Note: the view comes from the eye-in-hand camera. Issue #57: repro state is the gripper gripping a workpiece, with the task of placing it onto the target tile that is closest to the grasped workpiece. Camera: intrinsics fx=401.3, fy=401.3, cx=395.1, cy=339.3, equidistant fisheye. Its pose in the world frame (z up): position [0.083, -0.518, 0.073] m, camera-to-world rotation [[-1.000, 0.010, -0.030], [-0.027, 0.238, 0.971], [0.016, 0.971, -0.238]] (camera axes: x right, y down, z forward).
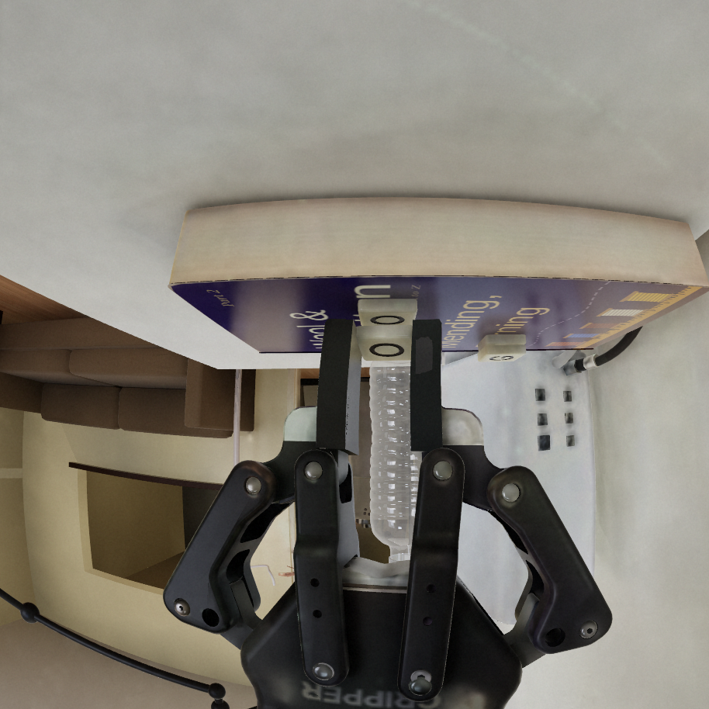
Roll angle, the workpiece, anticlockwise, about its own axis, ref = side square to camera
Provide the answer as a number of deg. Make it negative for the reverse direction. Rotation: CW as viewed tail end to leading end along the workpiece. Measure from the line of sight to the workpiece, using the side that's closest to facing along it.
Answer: +8
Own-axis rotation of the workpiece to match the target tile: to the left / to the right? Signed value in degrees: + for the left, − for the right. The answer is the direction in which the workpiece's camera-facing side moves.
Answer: -8
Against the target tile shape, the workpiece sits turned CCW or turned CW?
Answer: CCW
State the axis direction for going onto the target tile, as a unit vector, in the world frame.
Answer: [0.00, 0.00, -1.00]
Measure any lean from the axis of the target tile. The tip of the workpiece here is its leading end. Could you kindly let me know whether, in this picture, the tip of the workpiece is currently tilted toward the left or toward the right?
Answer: The tip is tilted toward the right.
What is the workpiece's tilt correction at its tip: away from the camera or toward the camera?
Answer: The tip needs 12° toward the camera.
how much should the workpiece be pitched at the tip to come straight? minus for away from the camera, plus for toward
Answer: +12°
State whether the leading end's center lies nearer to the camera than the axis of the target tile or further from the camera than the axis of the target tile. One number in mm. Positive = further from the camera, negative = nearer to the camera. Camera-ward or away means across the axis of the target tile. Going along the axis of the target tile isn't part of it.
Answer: -0.2
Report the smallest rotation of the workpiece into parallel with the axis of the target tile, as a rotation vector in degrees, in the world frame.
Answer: [-12, -3, 0]
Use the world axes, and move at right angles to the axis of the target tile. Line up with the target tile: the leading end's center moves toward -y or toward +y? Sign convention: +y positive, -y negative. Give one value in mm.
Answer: +0.2
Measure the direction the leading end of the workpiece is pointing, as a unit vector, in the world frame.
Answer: [-0.05, 0.21, -0.98]
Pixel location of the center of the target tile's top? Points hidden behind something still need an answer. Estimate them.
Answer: [387, 320]
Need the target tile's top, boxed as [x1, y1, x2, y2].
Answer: [357, 311, 418, 327]
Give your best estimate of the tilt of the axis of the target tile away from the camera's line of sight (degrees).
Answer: 73°
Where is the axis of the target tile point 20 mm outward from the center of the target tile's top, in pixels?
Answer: [388, 378]
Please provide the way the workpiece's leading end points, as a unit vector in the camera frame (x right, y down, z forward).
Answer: [0.03, -0.90, 0.44]
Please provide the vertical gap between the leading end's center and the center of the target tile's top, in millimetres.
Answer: 6.5 mm
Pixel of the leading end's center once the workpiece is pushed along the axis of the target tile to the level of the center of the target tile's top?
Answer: [387, 319]
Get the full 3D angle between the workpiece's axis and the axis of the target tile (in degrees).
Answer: 13°
